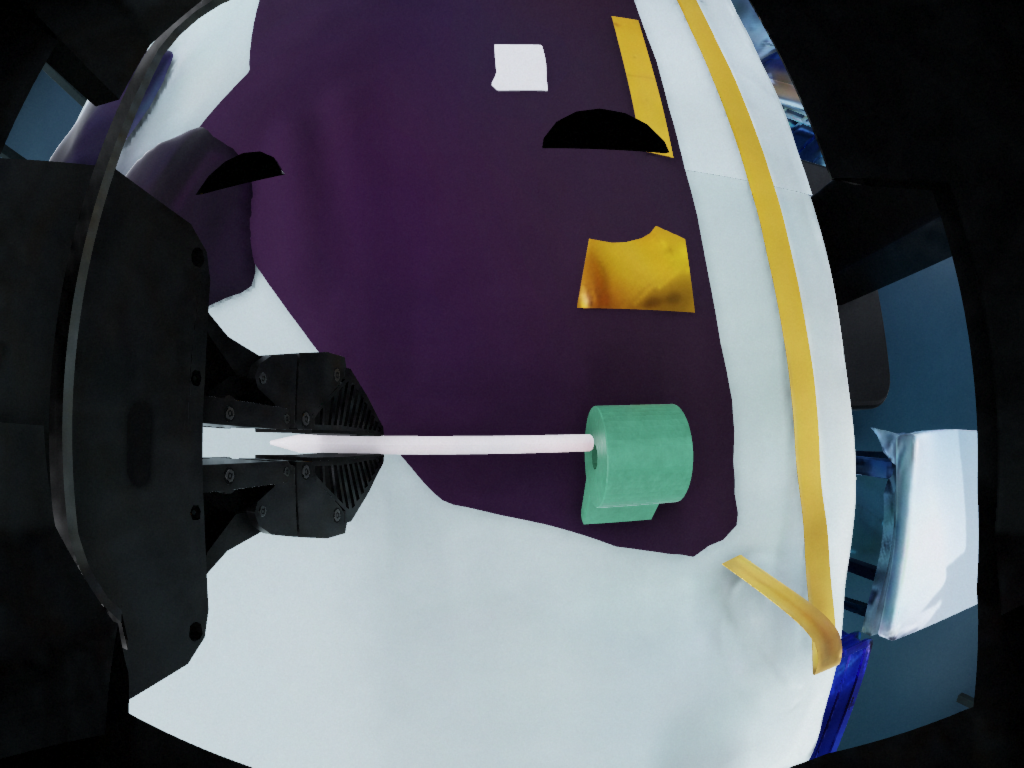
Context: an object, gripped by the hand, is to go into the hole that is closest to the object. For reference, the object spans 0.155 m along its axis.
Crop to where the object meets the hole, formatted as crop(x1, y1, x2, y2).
crop(530, 390, 630, 490)
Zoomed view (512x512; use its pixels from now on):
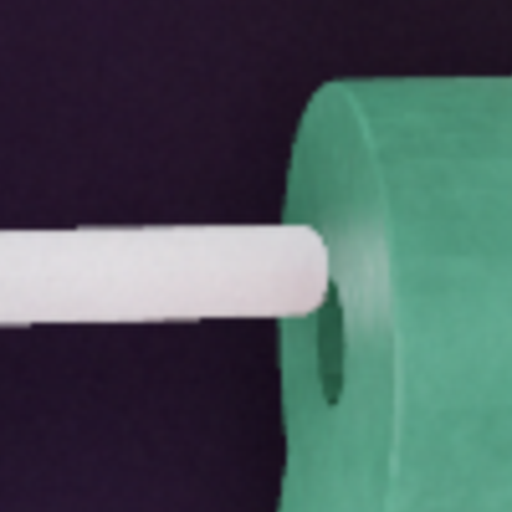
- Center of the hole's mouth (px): (330, 342)
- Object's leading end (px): (314, 269)
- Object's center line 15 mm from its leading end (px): (166, 273)
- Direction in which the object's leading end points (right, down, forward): [0.98, 0.01, 0.19]
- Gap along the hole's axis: 1 mm
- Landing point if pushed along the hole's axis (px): (325, 268)

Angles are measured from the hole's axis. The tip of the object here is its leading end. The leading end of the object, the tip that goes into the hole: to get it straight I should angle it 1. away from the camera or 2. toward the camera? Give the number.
2

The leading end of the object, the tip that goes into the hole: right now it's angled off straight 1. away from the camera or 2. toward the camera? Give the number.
1

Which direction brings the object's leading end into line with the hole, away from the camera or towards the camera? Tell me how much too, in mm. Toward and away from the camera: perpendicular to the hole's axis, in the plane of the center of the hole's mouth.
Can't tell exactly from this view: probably between 7 mm towards and 3 mm away. I'd look again from closer, or from another side.
